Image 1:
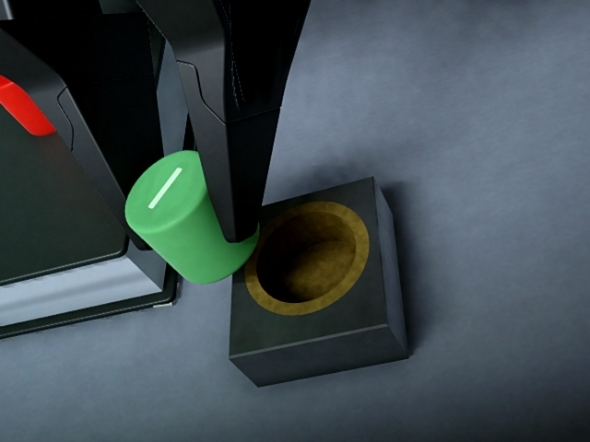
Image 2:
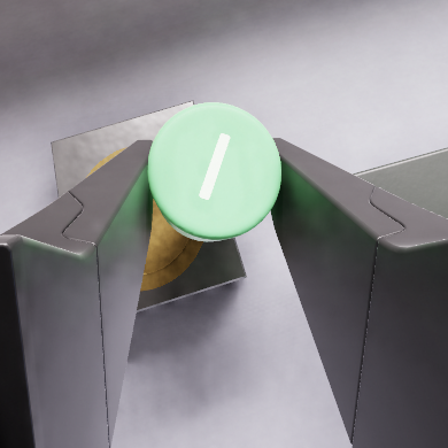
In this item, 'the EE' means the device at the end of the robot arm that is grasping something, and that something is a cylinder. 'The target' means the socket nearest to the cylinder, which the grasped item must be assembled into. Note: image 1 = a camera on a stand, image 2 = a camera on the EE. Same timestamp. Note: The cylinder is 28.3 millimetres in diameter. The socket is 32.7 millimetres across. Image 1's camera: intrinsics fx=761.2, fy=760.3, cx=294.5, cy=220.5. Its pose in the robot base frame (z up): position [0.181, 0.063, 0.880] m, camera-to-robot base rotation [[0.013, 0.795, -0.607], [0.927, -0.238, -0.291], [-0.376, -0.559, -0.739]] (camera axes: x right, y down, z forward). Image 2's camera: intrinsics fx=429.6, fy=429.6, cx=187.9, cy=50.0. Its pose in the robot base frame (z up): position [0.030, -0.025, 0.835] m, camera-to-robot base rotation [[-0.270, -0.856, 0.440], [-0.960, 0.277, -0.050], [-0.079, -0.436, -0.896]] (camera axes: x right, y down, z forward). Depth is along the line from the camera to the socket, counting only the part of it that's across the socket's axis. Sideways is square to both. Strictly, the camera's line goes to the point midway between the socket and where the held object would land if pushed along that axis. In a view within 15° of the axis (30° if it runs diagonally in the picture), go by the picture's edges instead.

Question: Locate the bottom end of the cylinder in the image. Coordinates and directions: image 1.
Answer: (219, 245)
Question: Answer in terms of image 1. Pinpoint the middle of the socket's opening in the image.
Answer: (305, 255)
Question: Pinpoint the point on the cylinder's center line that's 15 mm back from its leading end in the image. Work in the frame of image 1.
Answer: (192, 216)
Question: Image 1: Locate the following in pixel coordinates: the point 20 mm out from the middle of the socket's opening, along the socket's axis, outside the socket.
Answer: (279, 219)
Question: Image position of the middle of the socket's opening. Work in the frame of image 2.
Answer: (139, 212)
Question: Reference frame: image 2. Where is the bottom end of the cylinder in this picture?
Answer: (207, 183)
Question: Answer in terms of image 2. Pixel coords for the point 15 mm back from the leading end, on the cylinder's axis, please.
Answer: (210, 175)
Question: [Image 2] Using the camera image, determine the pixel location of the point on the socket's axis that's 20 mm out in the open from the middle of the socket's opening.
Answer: (125, 205)
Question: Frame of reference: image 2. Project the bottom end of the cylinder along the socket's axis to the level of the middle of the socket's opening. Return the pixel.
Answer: (209, 191)
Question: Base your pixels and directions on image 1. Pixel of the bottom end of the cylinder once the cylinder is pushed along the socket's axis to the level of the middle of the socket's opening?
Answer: (241, 271)
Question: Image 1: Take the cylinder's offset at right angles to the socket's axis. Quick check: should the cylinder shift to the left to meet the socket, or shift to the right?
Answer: It should shift to the right.
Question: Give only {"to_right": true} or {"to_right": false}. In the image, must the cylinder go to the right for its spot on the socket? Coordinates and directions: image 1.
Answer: {"to_right": true}
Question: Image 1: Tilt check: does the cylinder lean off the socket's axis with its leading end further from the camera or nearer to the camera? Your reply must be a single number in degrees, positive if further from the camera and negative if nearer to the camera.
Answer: -4.9
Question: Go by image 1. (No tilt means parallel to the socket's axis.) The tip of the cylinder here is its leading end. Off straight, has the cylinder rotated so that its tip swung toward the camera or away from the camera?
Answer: Toward the camera
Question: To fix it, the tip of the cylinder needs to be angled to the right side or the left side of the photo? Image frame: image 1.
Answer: It needs to be angled to the left side.
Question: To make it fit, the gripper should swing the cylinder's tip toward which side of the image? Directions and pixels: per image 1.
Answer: Left
